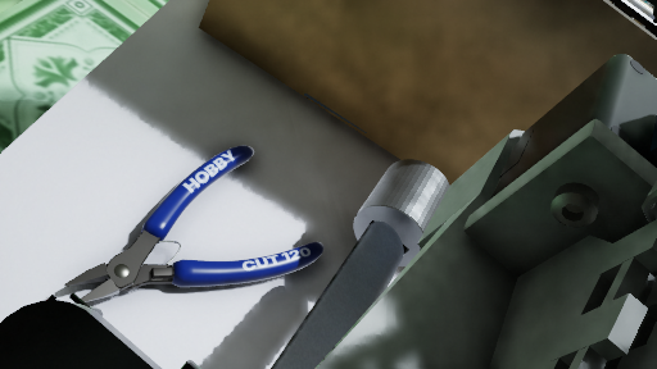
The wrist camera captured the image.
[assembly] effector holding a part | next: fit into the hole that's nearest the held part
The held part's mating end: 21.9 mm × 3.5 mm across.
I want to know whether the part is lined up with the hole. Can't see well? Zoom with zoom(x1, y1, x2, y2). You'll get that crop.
zoom(250, 130, 470, 350)
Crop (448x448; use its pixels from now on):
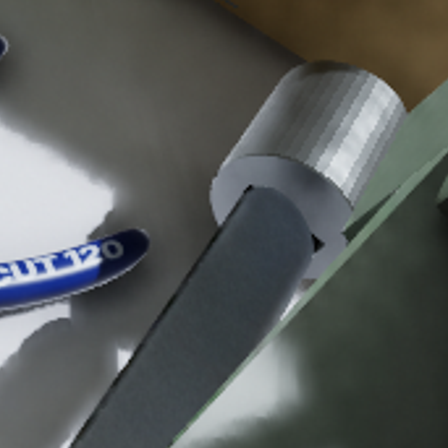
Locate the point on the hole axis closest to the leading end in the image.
(277, 228)
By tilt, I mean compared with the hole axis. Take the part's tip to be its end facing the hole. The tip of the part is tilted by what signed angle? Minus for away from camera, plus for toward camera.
-9°
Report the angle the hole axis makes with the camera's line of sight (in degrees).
47
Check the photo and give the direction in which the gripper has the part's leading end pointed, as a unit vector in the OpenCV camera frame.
[0.40, -0.45, 0.80]
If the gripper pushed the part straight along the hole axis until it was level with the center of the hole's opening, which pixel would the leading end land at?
(295, 197)
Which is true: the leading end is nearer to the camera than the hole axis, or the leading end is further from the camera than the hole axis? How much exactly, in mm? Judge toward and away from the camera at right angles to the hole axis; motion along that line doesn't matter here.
9 mm nearer
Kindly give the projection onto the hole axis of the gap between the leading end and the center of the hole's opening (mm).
4
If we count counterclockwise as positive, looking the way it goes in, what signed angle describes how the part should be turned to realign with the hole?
10°
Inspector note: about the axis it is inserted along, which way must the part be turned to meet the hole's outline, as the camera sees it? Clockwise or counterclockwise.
counterclockwise
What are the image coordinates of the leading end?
(290, 206)
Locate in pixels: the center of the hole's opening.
(283, 219)
